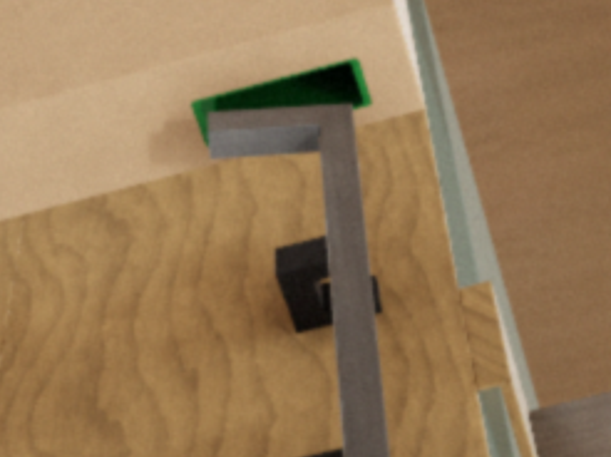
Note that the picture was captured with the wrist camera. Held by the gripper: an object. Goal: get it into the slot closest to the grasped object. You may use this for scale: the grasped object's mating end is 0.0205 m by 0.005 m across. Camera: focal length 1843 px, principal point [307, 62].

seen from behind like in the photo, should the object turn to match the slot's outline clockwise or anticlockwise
anticlockwise
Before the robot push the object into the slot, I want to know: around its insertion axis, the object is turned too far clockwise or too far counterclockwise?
Too far clockwise
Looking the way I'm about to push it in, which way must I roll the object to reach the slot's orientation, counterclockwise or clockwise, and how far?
Counterclockwise, 13°.
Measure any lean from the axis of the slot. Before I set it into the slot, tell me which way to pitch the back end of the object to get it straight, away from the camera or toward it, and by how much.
Toward the camera by 3°
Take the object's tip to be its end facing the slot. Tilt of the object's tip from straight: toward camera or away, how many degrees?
Toward, 3°
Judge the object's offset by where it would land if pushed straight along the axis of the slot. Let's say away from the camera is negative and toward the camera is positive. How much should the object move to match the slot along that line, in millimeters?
-2 mm
